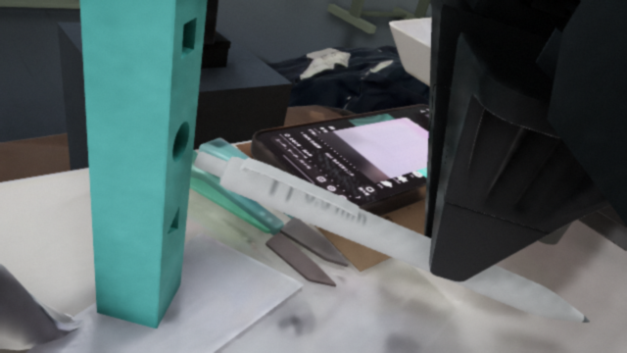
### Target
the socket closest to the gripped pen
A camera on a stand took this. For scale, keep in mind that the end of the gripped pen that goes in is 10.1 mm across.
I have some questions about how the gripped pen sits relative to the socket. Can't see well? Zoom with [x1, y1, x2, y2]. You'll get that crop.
[140, 50, 340, 250]
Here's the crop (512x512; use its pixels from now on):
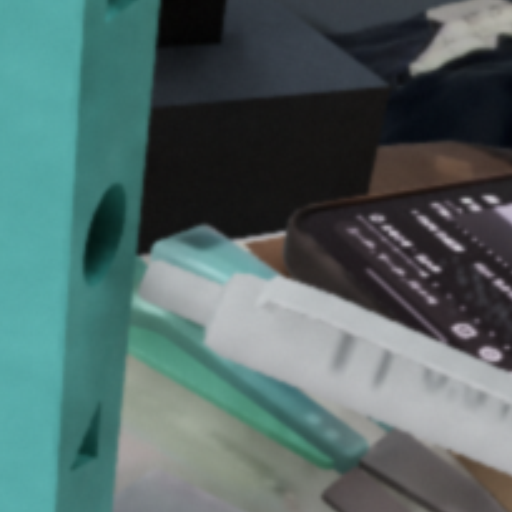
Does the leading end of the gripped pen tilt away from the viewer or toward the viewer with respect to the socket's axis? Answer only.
Toward
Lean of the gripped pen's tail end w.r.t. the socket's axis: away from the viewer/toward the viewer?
Away
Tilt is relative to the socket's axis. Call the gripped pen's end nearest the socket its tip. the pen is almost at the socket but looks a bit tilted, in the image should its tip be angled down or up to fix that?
its tip should be angled down.
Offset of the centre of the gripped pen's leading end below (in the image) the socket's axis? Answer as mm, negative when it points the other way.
+3.4
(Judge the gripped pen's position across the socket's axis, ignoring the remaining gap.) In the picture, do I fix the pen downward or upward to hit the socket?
Fix it upward in the picture.
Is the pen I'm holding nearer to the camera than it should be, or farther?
It's farther than it should be.
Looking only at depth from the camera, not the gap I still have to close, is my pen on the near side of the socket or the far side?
It's on the far side.
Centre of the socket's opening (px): (105, 235)
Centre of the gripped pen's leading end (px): (145, 277)
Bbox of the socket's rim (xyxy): [83, 182, 126, 286]
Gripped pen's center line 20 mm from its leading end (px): (306, 345)
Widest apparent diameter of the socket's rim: 107 px
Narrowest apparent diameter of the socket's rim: 33 px
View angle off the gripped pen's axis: 84 deg
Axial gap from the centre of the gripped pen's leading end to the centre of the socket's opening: 3.4 mm
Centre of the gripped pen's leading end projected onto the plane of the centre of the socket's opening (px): (116, 269)
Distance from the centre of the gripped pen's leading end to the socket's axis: 8.1 mm
